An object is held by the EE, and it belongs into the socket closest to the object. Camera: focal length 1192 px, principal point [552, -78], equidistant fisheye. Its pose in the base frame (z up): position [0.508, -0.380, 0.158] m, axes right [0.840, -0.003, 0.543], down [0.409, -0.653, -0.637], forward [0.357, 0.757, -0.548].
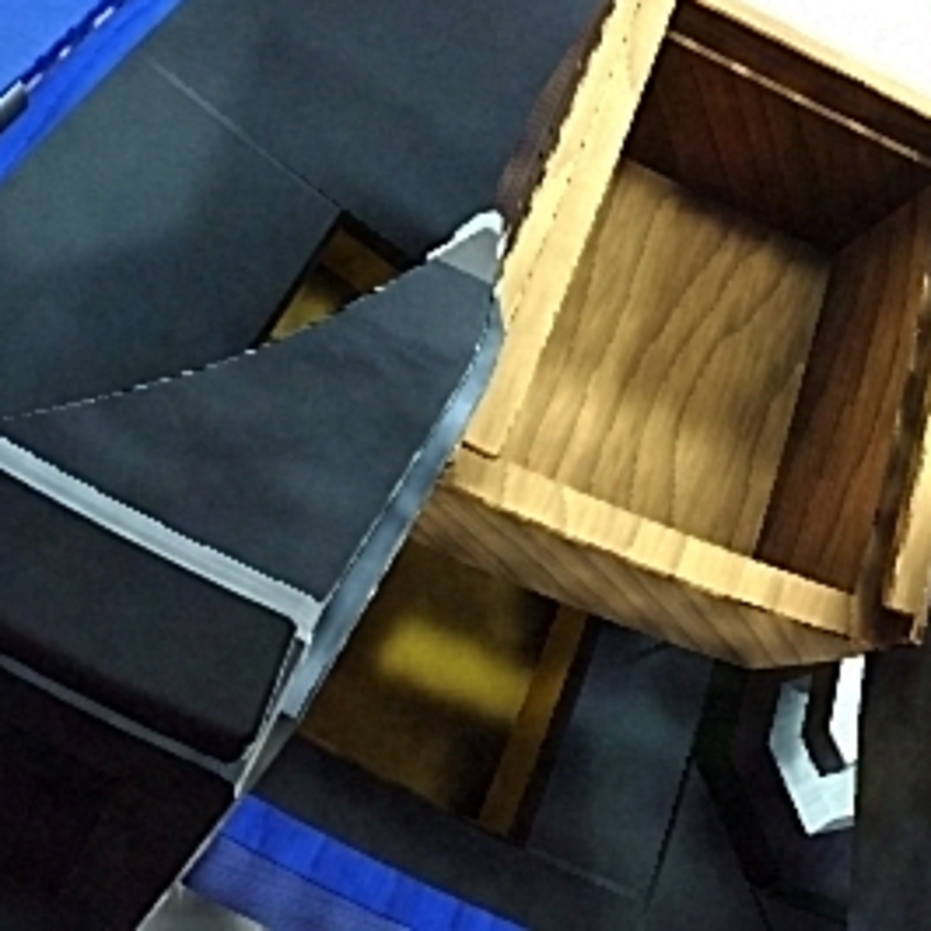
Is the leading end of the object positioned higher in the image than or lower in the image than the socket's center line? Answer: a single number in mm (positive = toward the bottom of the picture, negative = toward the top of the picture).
0

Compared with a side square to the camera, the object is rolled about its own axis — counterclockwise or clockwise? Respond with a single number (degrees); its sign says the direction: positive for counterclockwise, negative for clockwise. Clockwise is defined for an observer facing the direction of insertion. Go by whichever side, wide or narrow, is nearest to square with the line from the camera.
+34

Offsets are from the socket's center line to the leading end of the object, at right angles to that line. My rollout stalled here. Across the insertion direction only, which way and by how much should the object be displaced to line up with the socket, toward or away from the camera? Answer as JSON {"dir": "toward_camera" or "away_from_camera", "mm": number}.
{"dir": "toward_camera", "mm": 23}

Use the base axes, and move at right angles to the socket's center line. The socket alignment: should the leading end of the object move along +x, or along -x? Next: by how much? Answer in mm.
18 mm -x

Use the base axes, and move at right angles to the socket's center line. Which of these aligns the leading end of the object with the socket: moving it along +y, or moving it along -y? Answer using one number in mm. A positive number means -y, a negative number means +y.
+15

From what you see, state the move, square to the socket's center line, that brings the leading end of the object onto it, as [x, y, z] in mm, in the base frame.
[-17.6, -15.1, 0.0]

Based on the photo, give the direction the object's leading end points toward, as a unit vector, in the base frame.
[0.25, 0.20, -0.95]

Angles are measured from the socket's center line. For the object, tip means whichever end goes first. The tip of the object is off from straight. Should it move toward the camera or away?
toward

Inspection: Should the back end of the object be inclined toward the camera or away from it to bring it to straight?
The back end should be inclined 19° away from the camera.

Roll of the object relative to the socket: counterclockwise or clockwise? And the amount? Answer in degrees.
6 degrees counterclockwise

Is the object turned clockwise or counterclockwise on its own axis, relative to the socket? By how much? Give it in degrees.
6 degrees counterclockwise

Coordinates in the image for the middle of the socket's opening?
[421, 514]

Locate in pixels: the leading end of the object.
[637, 377]

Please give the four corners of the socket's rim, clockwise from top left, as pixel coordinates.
[343, 211], [662, 434], [521, 847], [88, 599]

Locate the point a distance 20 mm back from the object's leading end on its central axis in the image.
[714, 325]

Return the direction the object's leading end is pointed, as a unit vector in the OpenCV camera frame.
[-0.31, 0.57, 0.76]

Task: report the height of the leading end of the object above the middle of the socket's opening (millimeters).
16

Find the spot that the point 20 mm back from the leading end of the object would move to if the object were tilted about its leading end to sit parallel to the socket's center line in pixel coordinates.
[755, 298]

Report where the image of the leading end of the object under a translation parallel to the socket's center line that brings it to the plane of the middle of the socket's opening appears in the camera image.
[558, 429]
